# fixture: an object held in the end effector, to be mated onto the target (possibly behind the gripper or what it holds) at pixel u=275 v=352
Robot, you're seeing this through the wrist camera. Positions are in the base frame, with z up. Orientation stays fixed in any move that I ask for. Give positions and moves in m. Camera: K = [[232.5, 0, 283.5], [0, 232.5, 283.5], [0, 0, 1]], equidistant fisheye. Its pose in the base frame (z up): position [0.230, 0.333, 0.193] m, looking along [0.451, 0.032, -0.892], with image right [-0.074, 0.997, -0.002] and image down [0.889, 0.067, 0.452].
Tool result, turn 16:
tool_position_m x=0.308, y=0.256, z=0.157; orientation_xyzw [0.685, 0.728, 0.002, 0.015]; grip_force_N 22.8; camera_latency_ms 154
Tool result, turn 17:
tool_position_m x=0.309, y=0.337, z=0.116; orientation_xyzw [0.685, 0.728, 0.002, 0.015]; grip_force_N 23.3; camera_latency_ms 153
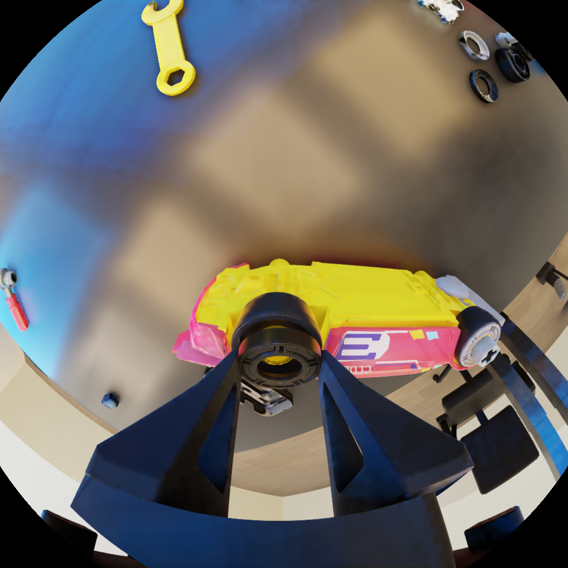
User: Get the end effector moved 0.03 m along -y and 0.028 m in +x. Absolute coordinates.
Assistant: x=0.337, y=0.307, z=0.116
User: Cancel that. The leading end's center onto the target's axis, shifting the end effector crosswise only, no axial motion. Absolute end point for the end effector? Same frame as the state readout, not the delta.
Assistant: x=0.314, y=0.335, z=0.116
